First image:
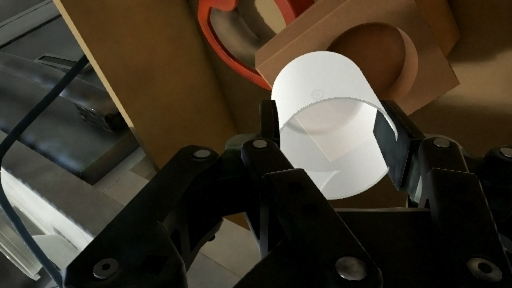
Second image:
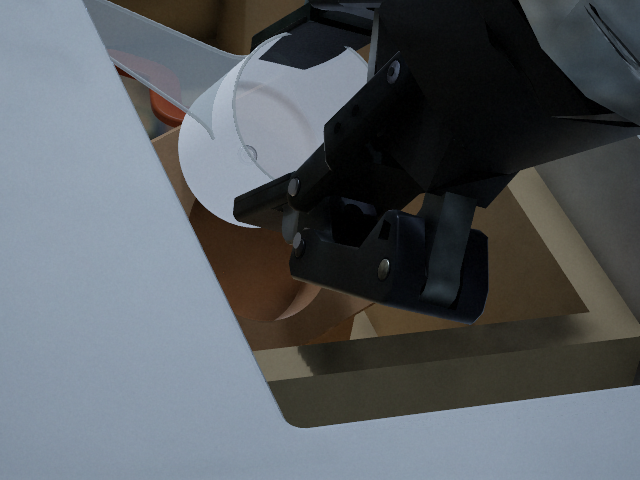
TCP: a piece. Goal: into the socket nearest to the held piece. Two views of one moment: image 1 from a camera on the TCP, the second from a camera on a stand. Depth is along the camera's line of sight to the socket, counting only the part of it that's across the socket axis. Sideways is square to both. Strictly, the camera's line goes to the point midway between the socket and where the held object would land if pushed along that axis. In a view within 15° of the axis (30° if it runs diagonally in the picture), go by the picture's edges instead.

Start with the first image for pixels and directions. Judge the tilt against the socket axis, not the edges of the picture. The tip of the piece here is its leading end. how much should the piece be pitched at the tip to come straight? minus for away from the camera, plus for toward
-3°

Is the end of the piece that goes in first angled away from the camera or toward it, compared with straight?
toward

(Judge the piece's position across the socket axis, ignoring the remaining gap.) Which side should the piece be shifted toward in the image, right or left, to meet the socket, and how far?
Right, 24.9 mm

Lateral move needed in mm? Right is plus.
24.9 mm

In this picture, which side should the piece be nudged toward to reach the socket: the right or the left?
It should be nudged toward the right.

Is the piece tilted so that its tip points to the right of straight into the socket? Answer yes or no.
yes

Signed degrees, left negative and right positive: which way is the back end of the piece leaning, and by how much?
-3°
